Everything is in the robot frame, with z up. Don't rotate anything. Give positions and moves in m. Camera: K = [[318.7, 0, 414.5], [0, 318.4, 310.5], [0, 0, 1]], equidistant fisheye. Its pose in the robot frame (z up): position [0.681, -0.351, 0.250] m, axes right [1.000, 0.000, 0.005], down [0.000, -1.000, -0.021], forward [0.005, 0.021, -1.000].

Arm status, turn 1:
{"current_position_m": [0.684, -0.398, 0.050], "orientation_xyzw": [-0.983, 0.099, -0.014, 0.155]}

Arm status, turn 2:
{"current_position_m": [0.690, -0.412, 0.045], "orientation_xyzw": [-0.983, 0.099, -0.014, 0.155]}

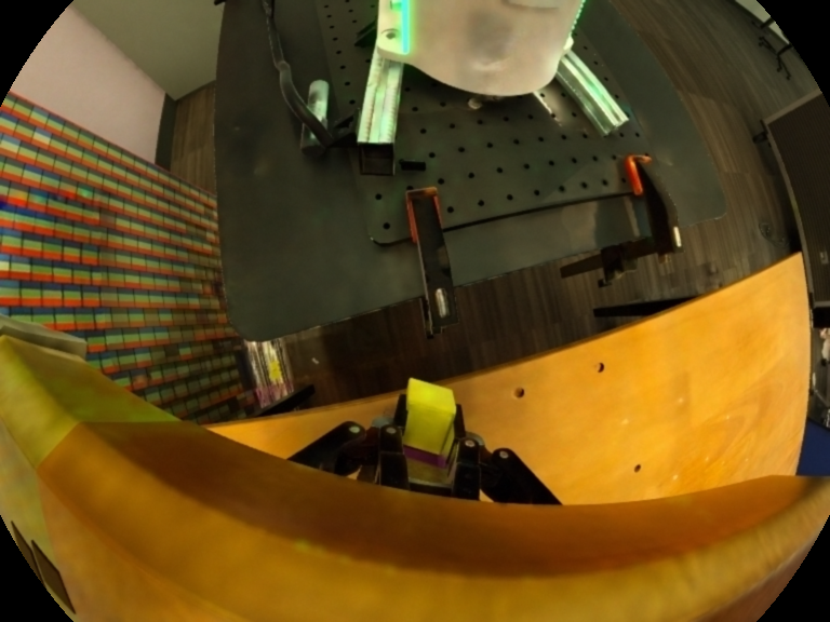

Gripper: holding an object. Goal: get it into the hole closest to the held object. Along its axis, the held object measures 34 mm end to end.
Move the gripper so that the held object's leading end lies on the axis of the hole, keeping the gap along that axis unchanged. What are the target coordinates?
[0.693, -0.414, 0.049]
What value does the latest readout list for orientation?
[-0.983, 0.099, -0.014, 0.155]
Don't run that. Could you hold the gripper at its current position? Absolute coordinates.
[0.690, -0.412, 0.045]
